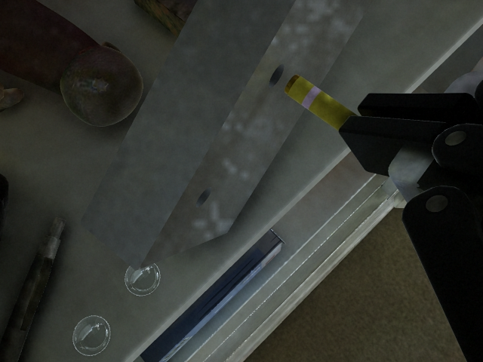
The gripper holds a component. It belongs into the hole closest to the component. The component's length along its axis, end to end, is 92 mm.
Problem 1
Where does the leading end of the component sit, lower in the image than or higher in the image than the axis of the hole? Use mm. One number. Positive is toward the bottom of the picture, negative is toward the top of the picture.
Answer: -0.3

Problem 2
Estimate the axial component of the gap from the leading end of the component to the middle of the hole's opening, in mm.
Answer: 5.7 mm

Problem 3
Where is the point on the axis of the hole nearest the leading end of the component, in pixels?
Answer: (289, 83)

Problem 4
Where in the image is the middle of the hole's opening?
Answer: (276, 75)

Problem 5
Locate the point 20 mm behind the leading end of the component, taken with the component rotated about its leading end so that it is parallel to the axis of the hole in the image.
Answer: (337, 111)

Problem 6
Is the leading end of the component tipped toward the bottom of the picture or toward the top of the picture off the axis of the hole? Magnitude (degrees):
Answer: Up, 4°

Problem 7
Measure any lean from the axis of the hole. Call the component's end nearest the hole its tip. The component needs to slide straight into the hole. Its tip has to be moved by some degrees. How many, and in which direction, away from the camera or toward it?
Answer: 4 degrees, away from the camera.

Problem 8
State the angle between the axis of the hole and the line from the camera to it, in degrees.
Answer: 71°

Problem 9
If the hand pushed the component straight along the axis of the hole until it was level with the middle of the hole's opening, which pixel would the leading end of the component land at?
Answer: (277, 75)

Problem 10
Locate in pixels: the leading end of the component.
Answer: (289, 82)
